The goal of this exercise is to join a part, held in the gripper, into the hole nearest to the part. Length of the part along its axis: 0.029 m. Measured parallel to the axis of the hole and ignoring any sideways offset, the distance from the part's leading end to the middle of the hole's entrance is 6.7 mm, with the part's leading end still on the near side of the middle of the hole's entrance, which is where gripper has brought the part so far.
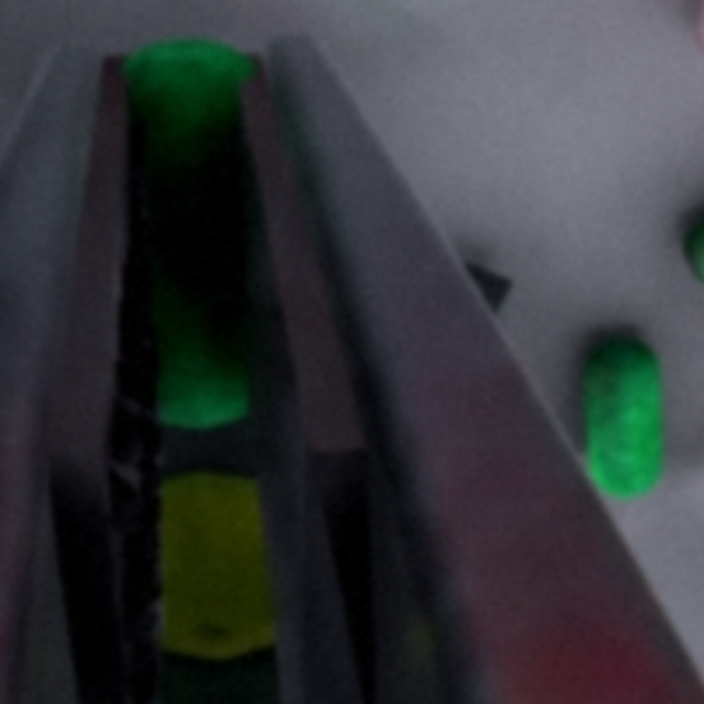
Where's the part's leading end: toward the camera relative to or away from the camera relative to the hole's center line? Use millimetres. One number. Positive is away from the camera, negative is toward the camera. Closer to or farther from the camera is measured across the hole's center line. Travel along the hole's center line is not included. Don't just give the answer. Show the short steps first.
Leading end at (199, 407), hole at (209, 557)
Gap along the axis ≈ 6.7 mm
Pushed straight in, it lands at (200, 472)
Its miss has a component of 85.0 px away from the camera
Scale that way ≈ 8.3 px/mm
Offset = 85.0 / 8.3 = 10.2 mm
Answer: 10.2
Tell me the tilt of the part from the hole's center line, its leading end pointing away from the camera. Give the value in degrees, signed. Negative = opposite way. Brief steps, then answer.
If it were straight, the part would be seen about 54° from end-on
It's seen about 59° from end-on
Its tail end leans 59 - 54 = 5° away from the camera, so its leading end points toward the camera
Answer: -5
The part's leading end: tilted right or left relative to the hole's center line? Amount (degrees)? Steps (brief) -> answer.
Leading end at (199, 407)
20 mm back along its center line: (189, 166)
If it were straight, that would be at (196, 174)
The difference has a component of 7.7 px left
At about 14.12 px/mm, that's 7.7 / 14.12 = 0.5 mm
Its tail end leans asin(0.5 / 20) = 1° that way, so its leading end points right
Answer: 1 deg right
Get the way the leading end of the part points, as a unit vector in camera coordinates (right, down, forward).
[0.04, 0.91, 0.41]
